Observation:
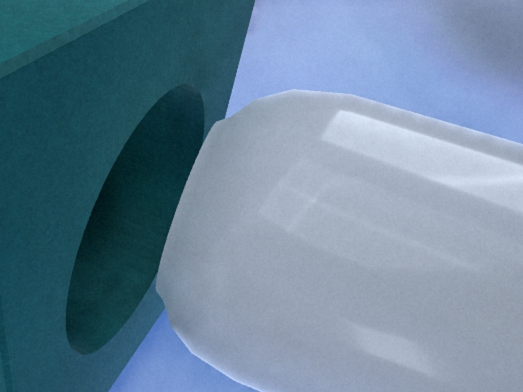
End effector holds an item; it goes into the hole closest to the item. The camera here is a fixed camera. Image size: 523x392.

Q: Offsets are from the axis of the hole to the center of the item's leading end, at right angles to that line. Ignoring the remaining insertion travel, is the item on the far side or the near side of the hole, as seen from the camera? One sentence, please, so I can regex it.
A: It is on the near side.
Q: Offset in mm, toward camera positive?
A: 2.8 mm
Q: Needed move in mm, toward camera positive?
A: -2.8 mm
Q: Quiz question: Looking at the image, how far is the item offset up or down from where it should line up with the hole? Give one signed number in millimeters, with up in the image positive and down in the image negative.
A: +7.6 mm
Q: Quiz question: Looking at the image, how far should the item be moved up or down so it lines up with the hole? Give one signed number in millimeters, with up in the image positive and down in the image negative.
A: -7.6 mm
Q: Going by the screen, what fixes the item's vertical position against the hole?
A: Bring it lower
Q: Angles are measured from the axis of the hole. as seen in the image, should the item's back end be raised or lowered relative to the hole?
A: it should be lowered.
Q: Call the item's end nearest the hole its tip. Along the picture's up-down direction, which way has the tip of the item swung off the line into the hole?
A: Downward
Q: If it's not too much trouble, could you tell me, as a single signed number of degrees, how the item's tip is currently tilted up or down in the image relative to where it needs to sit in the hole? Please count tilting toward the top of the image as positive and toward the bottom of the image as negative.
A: -3°
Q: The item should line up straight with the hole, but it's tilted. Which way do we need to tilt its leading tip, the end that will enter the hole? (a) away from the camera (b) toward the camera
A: a
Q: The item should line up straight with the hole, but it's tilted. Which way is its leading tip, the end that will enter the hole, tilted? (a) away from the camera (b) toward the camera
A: b
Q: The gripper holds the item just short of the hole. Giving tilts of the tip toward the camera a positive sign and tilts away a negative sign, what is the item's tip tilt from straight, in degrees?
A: +7°
